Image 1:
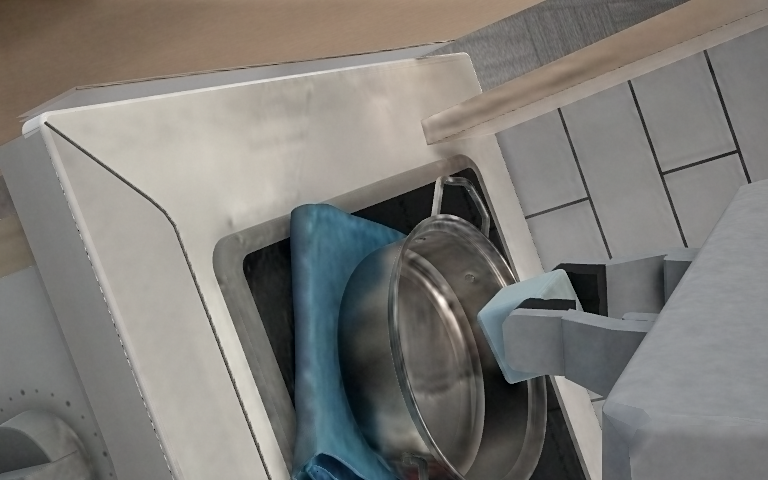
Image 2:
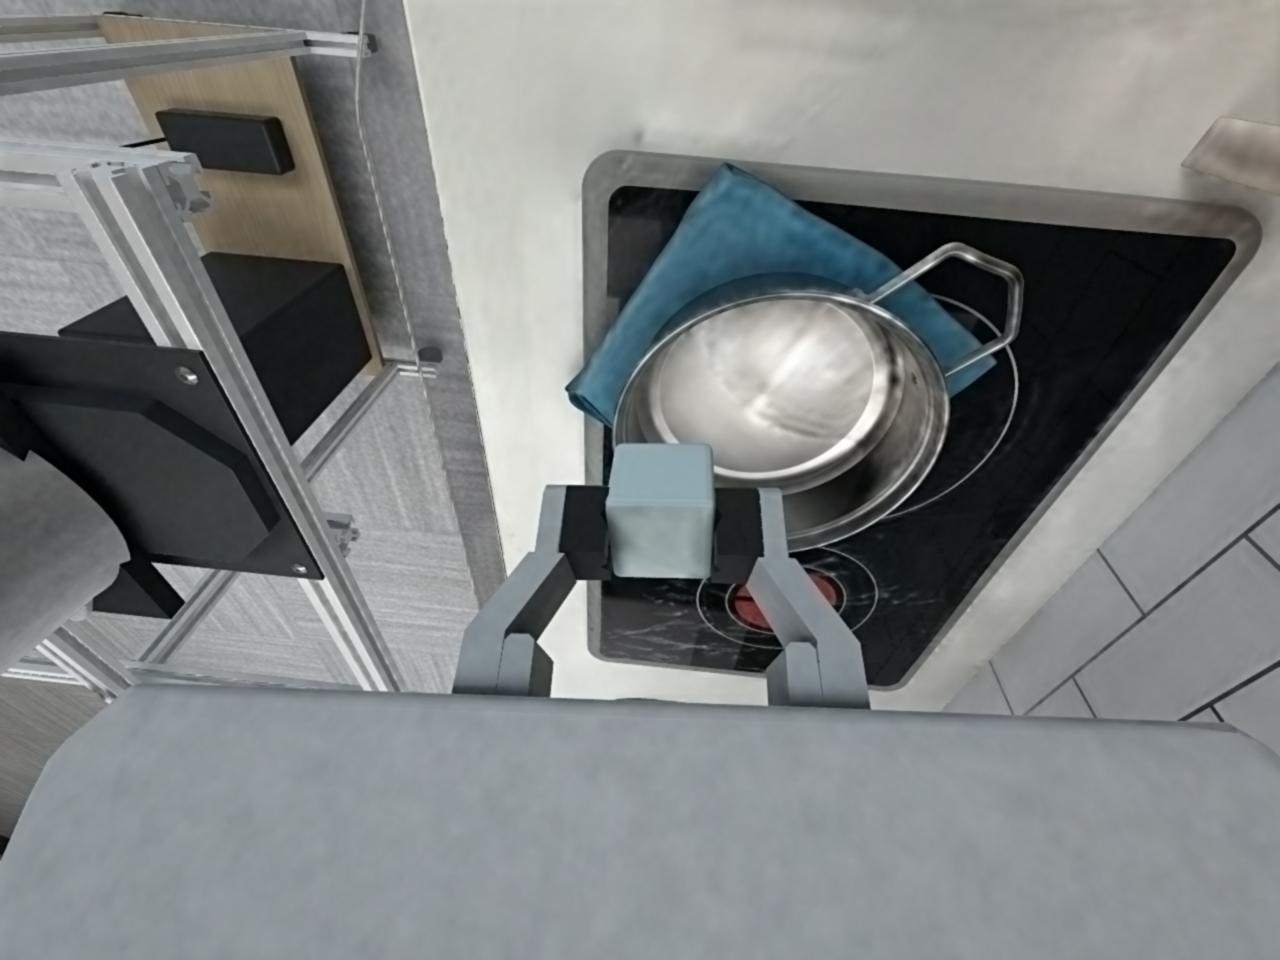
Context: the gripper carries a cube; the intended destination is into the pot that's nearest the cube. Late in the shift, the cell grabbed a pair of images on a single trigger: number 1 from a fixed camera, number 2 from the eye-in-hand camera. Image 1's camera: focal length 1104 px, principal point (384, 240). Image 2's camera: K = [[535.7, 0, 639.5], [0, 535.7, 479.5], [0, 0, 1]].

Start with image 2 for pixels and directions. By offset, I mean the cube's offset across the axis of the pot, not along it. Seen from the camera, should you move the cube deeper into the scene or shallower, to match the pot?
Deeper

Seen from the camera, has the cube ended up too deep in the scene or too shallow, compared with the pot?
Too shallow

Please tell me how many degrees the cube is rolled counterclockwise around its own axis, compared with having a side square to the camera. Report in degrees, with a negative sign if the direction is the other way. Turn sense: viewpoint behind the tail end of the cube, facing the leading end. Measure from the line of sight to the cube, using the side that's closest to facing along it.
4
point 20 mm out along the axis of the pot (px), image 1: (526, 339)
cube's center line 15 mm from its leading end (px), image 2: (662, 519)
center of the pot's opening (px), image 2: (771, 448)
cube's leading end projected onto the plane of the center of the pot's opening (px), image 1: (425, 355)
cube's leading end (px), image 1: (503, 335)
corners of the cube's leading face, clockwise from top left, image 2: (615, 440), (712, 440), (709, 513), (622, 512)
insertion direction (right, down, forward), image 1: [-0.80, 0.27, 0.53]
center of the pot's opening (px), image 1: (477, 351)
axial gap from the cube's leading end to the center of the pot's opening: 29.4 mm
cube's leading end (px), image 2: (664, 479)

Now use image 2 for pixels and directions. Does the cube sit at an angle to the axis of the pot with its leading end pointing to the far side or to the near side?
far side

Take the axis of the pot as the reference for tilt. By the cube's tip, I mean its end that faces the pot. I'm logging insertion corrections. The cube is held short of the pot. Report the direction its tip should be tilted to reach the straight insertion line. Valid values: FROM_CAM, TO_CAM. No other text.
TO_CAM
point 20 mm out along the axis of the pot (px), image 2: (778, 492)
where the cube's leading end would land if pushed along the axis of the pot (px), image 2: (669, 413)

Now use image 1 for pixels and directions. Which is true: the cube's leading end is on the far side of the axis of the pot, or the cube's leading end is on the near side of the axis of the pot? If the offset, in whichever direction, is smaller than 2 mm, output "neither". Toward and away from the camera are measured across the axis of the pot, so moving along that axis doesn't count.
near side

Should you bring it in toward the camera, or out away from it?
Out away from it
